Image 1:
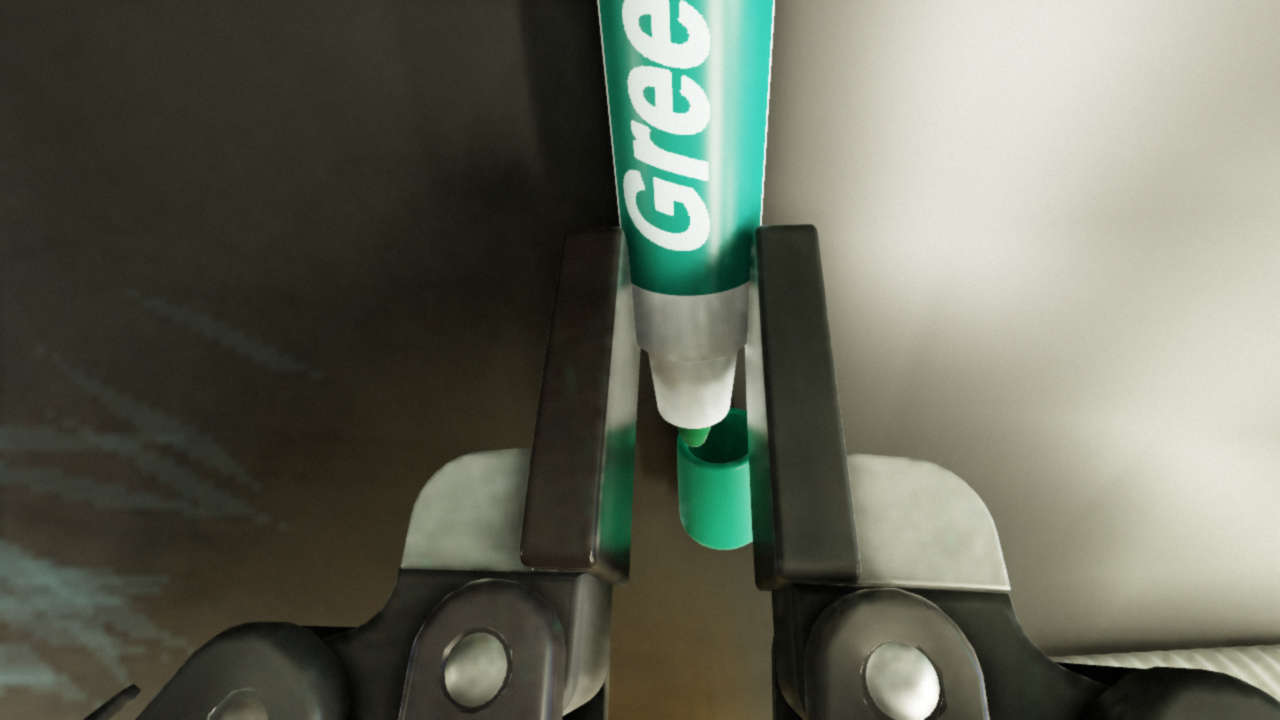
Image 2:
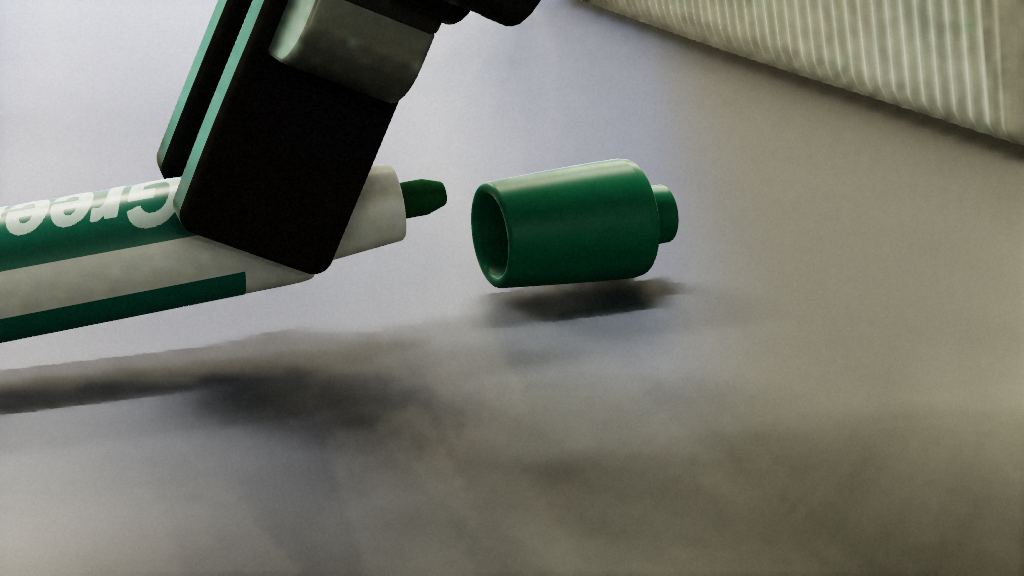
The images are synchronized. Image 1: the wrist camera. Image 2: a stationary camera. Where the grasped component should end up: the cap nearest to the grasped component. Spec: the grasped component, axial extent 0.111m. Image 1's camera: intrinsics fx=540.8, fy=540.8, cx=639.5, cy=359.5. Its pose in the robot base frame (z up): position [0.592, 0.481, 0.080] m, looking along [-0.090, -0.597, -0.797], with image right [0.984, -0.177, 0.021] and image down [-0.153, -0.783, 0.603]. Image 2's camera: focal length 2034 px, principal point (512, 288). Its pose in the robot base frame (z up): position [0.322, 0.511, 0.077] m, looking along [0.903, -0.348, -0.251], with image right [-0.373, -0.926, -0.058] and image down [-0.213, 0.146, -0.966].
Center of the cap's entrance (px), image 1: (720, 436)
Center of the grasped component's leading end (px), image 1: (694, 441)
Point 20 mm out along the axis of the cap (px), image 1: (709, 349)
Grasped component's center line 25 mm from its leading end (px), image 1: (691, 303)
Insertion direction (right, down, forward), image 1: [0.18, 0.78, 0.60]
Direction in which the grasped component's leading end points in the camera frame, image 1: [0.07, 0.84, 0.55]
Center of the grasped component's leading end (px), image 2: (444, 192)
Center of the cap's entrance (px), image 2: (490, 235)
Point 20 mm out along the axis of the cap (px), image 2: (361, 254)
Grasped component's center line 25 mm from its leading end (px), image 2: (272, 224)
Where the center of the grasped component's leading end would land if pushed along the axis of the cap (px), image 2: (499, 185)
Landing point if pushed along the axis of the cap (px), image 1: (700, 475)
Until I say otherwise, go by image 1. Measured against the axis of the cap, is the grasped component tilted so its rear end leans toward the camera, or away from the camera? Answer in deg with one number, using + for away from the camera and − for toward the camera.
+4.1
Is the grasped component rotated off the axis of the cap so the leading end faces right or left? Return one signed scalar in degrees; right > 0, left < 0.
-6.1
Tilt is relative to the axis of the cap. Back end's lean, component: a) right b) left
a
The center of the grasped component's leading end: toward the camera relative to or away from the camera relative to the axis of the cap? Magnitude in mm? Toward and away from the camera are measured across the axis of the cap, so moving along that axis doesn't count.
Toward, 8 mm
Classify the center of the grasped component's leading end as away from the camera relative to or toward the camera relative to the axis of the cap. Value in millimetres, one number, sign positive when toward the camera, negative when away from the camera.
+8
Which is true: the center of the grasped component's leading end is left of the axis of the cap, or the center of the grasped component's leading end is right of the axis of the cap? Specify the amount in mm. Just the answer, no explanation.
Left, 5 mm
